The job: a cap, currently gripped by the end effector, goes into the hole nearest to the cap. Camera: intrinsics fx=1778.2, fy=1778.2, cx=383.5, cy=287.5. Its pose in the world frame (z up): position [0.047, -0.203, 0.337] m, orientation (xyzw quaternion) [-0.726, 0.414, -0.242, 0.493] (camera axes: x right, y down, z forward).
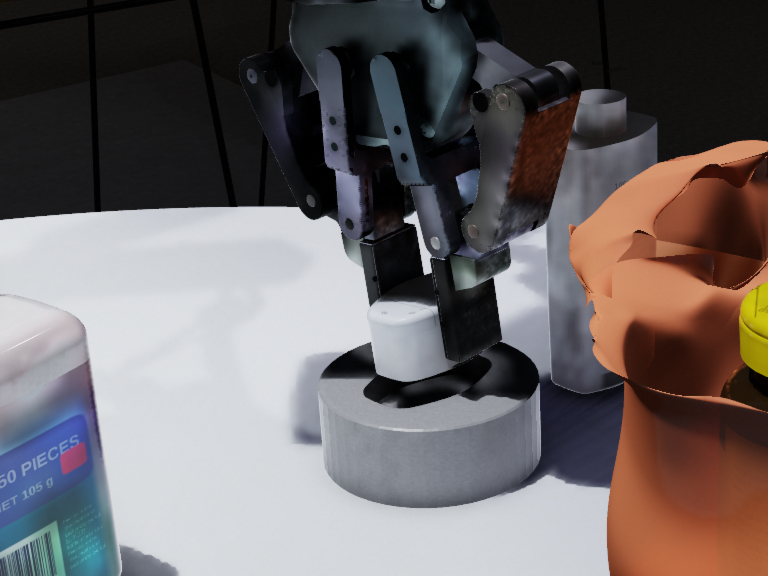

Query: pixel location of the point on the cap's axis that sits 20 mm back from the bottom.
(428, 298)

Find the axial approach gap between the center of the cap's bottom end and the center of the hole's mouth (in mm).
9 mm

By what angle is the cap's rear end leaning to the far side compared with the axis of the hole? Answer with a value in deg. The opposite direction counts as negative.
1.6

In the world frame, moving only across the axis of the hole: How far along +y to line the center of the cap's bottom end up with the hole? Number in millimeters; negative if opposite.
3

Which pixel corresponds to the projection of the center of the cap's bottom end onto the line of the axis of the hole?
(426, 353)

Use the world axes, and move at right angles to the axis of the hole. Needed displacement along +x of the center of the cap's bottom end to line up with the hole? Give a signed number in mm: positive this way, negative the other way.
-2

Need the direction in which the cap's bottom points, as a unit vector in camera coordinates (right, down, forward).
[0.15, 0.92, 0.37]

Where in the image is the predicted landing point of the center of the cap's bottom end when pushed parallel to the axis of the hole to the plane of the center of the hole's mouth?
(438, 376)

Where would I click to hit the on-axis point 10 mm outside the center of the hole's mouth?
(426, 351)

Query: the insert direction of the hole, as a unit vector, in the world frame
[0.00, 0.00, -1.00]

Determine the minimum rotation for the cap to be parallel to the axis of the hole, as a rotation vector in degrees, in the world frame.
[5, 2, 0]

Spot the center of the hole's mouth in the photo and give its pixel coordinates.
(428, 377)
